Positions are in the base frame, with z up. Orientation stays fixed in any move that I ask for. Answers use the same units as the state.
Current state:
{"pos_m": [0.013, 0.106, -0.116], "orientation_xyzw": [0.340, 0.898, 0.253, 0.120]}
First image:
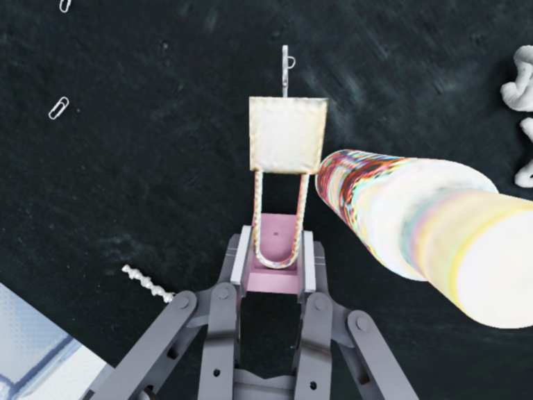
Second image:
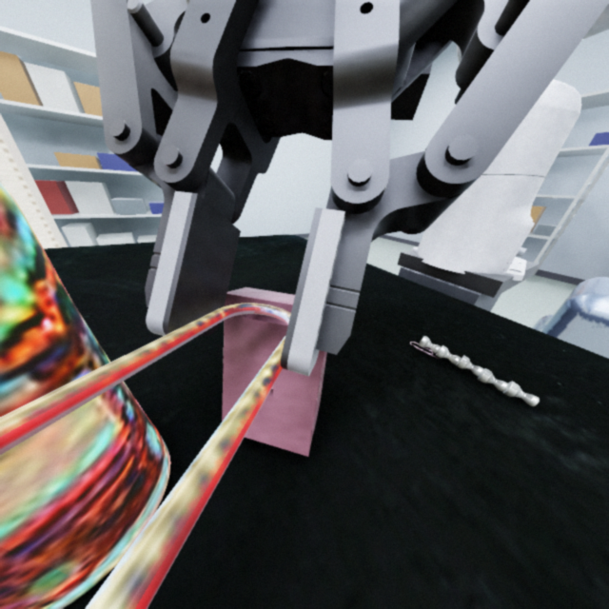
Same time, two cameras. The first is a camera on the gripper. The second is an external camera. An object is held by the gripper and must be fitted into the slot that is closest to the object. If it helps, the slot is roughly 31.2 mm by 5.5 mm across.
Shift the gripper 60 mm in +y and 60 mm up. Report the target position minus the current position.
[0.000, 0.060, 0.060]
